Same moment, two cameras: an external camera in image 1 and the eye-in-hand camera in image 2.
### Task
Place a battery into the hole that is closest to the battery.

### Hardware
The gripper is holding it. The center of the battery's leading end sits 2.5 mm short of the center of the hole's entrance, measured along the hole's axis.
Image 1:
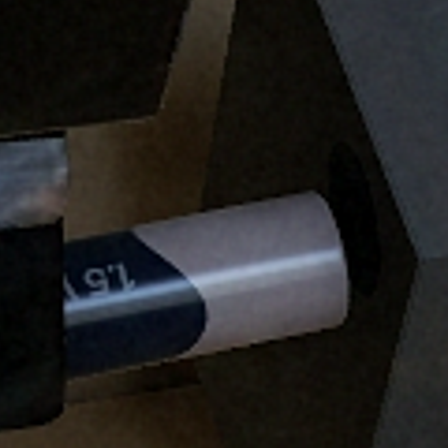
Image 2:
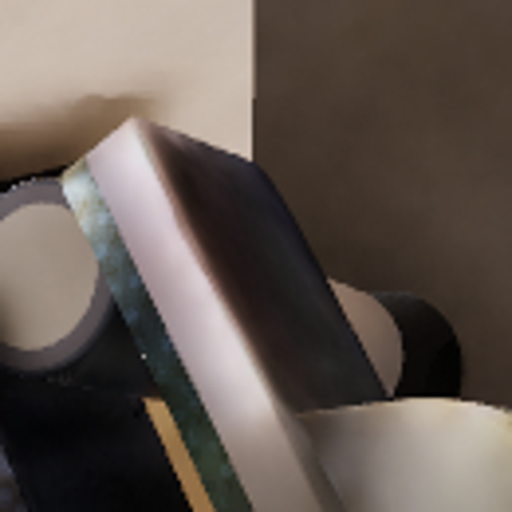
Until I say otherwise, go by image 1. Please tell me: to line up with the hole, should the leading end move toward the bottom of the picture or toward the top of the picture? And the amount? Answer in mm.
3.5 mm up
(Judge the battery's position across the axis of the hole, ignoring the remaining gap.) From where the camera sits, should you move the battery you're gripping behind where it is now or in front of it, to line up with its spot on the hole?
Behind
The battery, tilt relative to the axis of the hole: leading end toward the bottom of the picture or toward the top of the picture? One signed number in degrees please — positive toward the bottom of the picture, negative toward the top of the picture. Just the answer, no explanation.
-0.8
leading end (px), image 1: (339, 255)
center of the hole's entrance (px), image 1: (353, 218)
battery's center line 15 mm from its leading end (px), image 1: (200, 283)
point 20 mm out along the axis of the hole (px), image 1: (167, 253)
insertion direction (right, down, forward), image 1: [0.95, -0.18, 0.26]
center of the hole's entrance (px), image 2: (385, 372)
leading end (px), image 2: (343, 361)
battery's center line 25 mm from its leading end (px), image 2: (217, 326)
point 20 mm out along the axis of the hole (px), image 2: (294, 351)
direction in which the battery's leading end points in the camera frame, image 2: [0.42, 0.14, 0.90]
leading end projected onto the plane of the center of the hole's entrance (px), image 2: (353, 363)
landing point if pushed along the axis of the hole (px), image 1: (362, 251)
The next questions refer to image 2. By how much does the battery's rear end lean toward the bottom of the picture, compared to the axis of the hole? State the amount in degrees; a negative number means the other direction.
-1.0
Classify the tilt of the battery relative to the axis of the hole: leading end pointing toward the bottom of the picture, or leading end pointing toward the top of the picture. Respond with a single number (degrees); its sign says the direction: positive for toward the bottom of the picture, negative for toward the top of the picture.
+1.0
